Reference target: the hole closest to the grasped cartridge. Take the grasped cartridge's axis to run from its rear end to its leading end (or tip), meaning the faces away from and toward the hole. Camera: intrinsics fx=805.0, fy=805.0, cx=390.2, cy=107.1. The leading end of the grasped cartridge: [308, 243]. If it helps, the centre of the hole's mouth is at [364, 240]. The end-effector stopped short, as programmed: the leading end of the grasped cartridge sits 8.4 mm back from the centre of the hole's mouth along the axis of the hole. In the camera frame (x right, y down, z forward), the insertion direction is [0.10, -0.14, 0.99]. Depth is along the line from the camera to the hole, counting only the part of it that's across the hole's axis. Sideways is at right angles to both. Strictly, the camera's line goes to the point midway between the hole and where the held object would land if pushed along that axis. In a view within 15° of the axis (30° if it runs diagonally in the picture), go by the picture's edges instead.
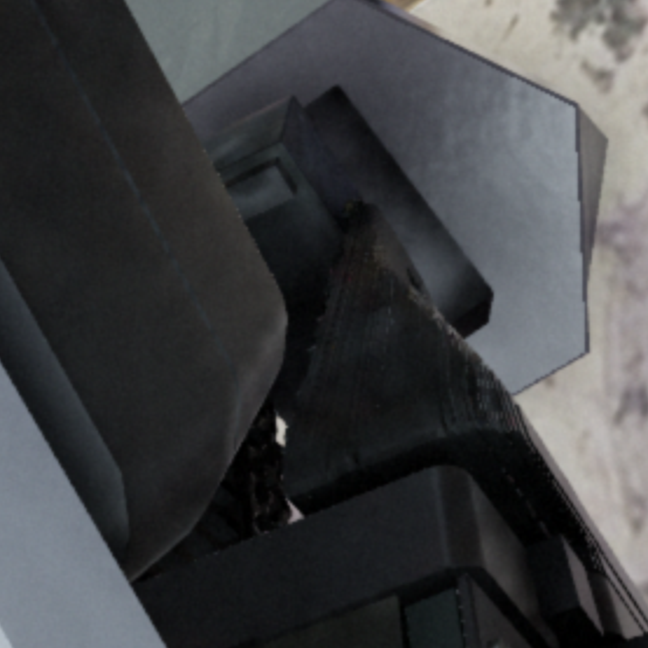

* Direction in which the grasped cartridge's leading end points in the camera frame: [-0.01, -0.39, 0.92]
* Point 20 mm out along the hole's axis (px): [349, 274]
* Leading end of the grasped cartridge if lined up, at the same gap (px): [358, 254]
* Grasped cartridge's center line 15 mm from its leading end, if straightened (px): [290, 269]
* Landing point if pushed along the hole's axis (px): [316, 230]

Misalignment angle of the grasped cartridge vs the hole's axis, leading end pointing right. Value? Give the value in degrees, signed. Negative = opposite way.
-13

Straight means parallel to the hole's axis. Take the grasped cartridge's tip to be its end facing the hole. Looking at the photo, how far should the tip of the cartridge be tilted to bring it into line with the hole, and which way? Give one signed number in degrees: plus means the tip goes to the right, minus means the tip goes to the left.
13°

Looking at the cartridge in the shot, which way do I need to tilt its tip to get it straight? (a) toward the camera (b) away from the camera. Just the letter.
b

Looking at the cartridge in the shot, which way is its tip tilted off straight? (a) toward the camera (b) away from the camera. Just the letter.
a

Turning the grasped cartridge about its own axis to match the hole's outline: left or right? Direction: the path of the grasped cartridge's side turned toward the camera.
Left

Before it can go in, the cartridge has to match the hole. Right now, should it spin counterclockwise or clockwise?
counterclockwise
